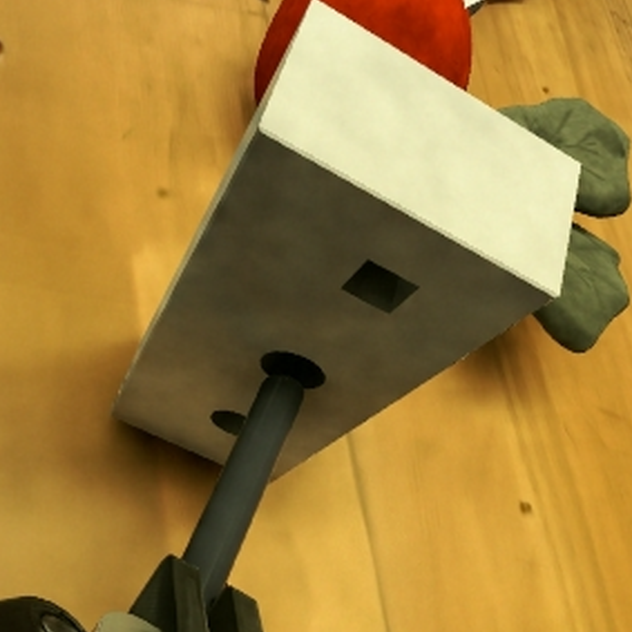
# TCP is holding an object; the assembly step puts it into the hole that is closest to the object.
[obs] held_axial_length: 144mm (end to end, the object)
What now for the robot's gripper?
Tilt the object's rear end 4.1° right and 5.8° away from the camera, pivoting on its leading end. Shift the object 3.3 mm towards the camera. Then slide it straight in.
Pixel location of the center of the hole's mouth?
(292, 370)
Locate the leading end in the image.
(286, 384)
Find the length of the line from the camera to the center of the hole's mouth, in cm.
18.5 cm
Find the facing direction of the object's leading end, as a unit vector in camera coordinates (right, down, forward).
[0.34, -0.80, 0.49]
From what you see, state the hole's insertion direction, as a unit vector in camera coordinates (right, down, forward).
[0.29, -0.87, 0.40]
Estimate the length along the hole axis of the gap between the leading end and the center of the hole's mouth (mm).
2.5 mm
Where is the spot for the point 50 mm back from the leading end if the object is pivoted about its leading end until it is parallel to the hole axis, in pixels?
(224, 567)
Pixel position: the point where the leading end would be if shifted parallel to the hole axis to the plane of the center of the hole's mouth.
(289, 376)
